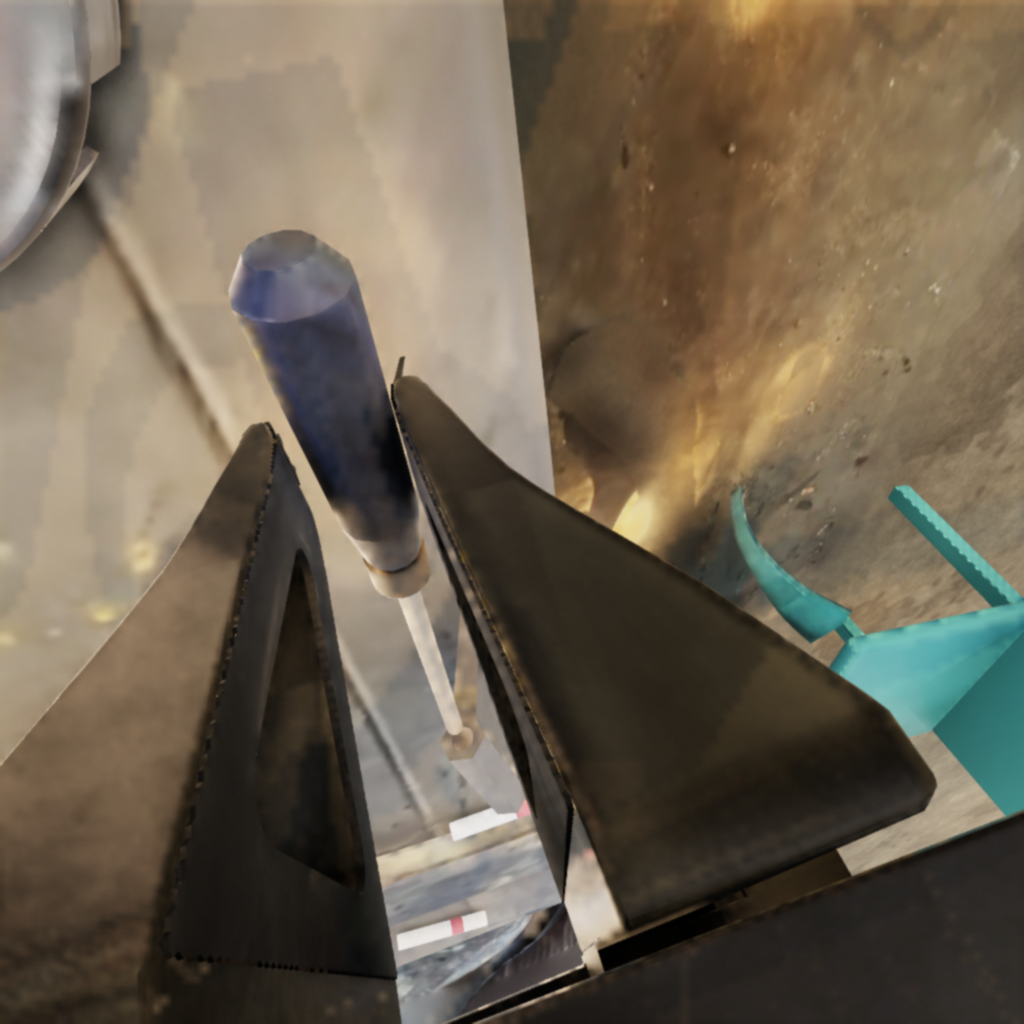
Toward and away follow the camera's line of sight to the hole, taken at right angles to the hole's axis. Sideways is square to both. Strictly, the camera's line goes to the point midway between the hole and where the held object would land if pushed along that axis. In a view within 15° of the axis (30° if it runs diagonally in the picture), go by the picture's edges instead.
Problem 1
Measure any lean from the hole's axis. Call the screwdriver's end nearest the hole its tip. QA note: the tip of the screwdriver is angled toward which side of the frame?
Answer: Left

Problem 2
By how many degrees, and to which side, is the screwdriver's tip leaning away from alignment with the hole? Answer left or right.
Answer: 7 degrees, left

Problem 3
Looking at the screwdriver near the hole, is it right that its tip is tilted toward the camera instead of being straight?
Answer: No

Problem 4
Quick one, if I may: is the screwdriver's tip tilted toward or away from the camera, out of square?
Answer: Away

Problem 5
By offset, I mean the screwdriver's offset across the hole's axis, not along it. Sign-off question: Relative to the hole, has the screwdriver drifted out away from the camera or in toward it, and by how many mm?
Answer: Out away from the camera, 2 mm
